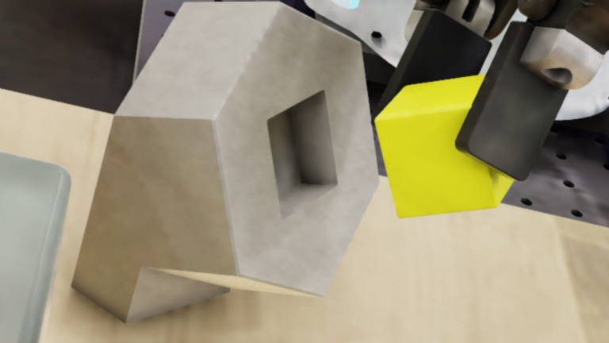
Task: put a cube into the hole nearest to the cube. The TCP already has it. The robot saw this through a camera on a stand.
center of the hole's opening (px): (303, 153)
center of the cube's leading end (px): (400, 151)
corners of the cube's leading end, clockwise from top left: (404, 84), (426, 180), (397, 220), (372, 119)
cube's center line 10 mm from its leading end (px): (434, 146)
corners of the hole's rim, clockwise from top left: (266, 120), (324, 88), (338, 185), (281, 220)
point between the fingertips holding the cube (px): (442, 157)
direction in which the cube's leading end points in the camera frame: [-0.91, 0.11, 0.39]
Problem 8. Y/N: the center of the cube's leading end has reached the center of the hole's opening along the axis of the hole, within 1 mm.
no
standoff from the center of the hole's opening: 33 mm
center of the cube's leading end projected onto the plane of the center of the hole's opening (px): (303, 146)
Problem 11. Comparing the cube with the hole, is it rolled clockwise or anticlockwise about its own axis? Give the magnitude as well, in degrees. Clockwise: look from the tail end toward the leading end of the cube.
2 degrees anticlockwise
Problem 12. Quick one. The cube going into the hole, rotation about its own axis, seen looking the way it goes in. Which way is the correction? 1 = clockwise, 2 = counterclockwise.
1
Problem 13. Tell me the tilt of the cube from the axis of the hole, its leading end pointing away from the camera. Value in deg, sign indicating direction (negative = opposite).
-10
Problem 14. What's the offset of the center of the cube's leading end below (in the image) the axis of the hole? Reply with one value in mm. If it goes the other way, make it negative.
-2
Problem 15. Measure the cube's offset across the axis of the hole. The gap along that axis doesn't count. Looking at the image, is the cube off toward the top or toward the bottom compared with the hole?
It's off toward the top of the image.
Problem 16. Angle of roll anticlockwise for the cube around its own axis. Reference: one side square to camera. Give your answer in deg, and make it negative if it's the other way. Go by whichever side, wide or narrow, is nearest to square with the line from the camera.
17
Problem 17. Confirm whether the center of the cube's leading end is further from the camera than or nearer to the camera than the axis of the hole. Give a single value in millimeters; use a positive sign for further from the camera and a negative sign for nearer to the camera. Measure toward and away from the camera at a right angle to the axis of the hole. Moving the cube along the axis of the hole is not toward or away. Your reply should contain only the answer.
0
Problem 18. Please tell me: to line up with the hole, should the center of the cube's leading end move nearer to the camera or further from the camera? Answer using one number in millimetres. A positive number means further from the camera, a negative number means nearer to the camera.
0
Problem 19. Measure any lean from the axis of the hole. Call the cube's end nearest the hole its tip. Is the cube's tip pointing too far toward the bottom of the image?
Yes
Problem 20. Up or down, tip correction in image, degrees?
Up 9°
